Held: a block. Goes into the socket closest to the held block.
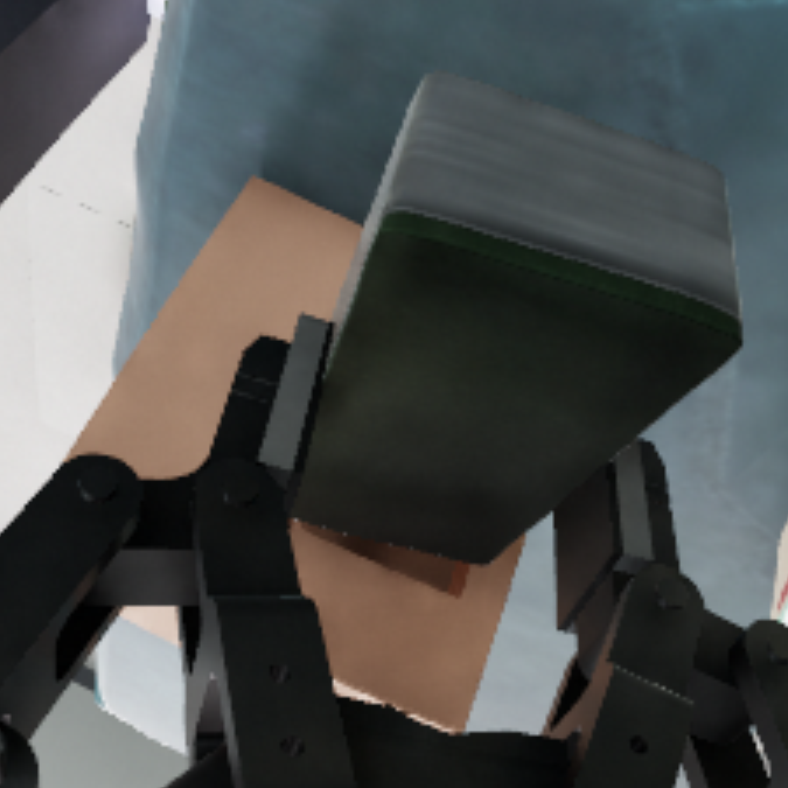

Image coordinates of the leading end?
(392, 484)
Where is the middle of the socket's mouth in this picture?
(379, 498)
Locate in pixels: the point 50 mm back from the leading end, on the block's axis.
(455, 392)
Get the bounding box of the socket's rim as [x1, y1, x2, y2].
[252, 399, 496, 601]
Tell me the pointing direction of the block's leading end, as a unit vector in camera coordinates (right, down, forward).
[-0.26, 0.51, 0.82]
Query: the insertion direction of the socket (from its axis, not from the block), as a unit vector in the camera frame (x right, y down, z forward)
[-0.32, 0.59, 0.74]
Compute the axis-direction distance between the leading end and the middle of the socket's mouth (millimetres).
7.6 mm
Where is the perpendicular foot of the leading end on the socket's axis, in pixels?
(389, 484)
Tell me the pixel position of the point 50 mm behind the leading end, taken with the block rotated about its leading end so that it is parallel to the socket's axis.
(472, 367)
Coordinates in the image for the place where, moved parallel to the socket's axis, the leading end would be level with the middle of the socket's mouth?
(382, 498)
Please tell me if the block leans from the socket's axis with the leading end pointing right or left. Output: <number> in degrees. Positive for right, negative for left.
4
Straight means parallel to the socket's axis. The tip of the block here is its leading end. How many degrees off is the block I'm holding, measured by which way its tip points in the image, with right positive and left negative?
4°
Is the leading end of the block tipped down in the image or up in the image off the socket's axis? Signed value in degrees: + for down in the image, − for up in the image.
-7
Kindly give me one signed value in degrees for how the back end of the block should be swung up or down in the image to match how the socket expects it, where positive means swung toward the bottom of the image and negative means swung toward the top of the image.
-7°
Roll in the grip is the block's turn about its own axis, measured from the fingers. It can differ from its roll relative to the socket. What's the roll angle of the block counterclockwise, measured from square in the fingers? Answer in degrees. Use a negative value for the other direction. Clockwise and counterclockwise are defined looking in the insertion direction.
-1
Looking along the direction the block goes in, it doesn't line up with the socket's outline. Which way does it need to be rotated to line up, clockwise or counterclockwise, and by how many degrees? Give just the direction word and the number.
clockwise 10
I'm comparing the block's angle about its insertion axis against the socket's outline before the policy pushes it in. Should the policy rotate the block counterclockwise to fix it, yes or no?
No.
